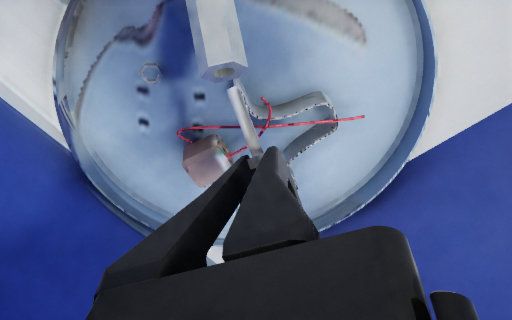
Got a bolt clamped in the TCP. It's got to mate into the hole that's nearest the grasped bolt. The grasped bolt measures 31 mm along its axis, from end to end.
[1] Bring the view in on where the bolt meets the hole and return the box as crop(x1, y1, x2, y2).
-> crop(160, 50, 290, 180)
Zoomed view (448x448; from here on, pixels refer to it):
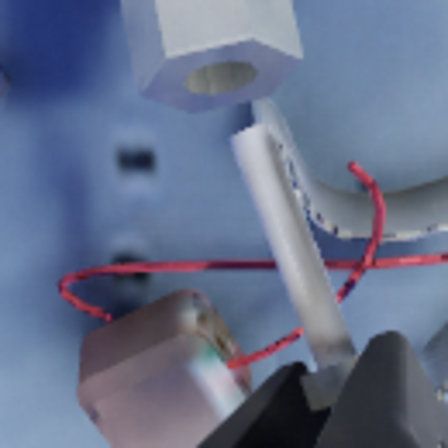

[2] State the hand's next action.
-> Swing the bolt's back end 9.4° to the left and 13.0° toward the viewer, pivoting on its leading end. Shift the bolt 1.9 mm to the left. Then guide it straight in.
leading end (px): (249, 131)
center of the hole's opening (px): (221, 78)
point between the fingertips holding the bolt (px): (362, 390)
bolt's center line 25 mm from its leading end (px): (331, 345)
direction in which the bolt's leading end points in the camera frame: [-0.36, -0.93, -0.02]
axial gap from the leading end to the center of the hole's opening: 6.7 mm
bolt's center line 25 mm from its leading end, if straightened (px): (294, 349)
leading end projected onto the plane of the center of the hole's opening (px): (237, 75)
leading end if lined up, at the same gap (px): (232, 134)
